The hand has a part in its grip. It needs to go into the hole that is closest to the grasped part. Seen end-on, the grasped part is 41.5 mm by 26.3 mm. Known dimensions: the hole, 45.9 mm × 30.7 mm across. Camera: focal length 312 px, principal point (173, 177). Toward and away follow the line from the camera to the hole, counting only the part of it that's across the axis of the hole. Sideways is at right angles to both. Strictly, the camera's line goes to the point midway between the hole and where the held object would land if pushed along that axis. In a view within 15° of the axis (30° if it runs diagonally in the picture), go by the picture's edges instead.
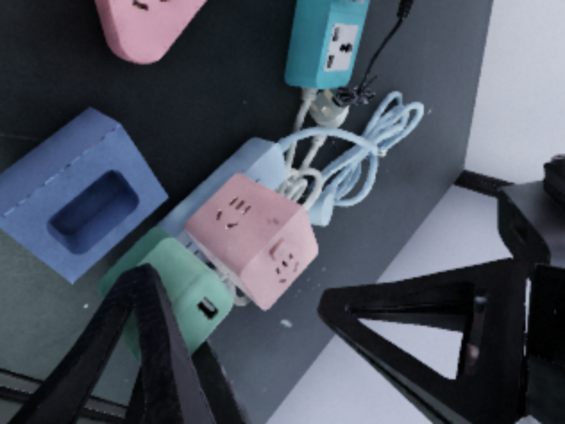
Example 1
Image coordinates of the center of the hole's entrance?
(96, 213)
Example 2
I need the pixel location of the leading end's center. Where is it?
(128, 252)
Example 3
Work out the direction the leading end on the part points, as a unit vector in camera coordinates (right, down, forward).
[-0.50, -0.26, 0.83]
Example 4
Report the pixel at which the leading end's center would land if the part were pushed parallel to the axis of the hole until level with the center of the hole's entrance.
(117, 238)
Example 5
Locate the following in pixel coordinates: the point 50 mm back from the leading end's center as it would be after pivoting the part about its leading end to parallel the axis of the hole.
(181, 318)
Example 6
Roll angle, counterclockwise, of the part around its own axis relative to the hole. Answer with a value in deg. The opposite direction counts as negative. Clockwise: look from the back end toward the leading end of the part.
+3
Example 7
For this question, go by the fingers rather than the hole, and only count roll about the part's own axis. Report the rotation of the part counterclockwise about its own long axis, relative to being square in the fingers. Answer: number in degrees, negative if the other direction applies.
+1
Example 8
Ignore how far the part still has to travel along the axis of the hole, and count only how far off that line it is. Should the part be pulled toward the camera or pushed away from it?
pulled
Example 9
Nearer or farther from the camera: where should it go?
nearer
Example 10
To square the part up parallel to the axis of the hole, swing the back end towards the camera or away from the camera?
away
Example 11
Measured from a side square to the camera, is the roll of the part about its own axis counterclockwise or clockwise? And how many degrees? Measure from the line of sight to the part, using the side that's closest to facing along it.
counterclockwise, 5°
